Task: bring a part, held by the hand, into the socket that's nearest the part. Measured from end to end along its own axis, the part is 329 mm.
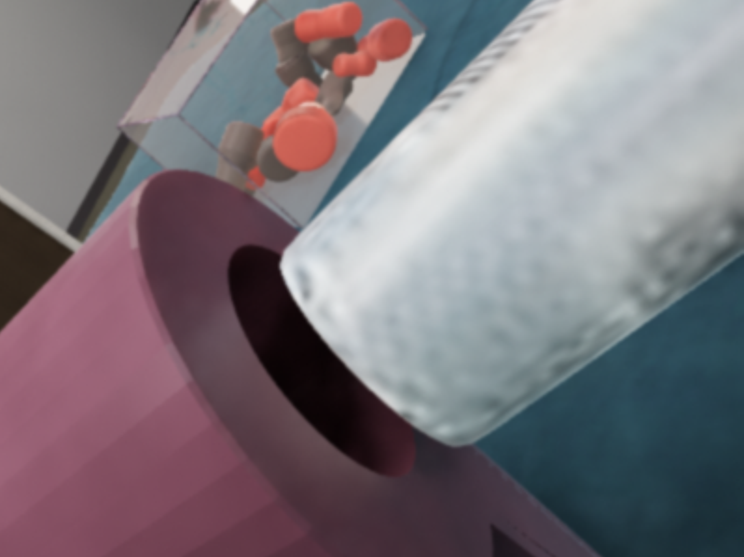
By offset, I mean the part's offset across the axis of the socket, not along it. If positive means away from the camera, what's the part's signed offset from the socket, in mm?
+2.2 mm

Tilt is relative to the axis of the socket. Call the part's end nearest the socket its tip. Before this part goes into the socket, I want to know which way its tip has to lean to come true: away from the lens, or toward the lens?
Away from the lens

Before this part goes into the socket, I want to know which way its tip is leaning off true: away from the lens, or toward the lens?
Toward the lens

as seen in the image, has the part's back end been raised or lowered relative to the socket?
it's been raised.

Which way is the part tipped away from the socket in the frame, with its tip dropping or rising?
dropping

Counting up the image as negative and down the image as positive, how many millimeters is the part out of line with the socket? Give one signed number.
+3.1 mm

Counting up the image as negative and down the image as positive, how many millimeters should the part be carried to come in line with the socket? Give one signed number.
-3.1 mm
